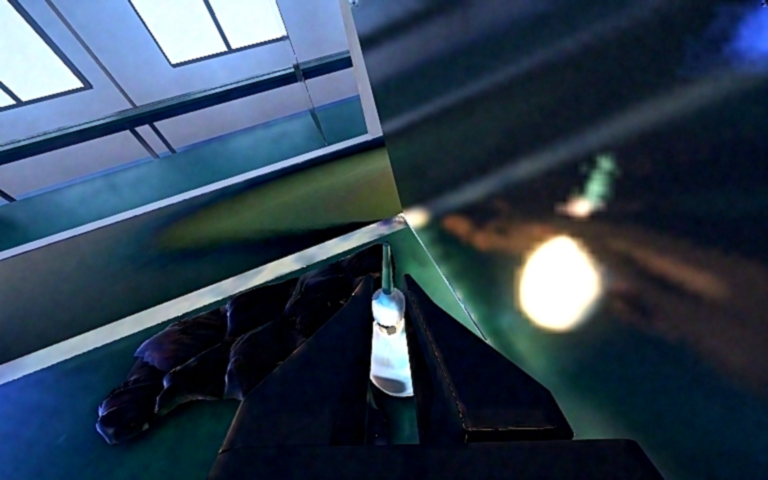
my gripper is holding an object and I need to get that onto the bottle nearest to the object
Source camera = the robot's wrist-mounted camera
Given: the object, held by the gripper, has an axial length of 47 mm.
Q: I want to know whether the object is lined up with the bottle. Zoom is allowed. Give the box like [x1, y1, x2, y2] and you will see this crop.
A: [350, 250, 460, 360]
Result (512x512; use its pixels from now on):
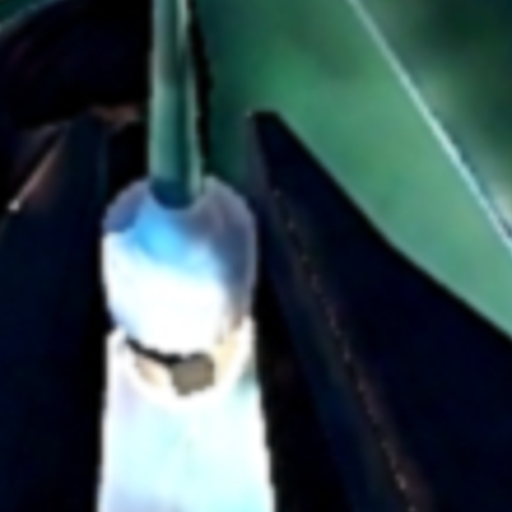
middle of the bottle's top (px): (173, 312)
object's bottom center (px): (180, 284)
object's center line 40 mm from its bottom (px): (170, 33)
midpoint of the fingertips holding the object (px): (175, 156)
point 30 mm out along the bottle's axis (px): (116, 150)
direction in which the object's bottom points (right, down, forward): [0.03, 0.72, 0.69]
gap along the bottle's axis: 6 mm
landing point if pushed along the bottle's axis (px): (188, 310)
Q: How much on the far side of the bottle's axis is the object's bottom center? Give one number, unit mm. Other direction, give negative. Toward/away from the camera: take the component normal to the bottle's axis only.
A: -1
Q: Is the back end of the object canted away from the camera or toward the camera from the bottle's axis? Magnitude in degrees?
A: toward, 3°
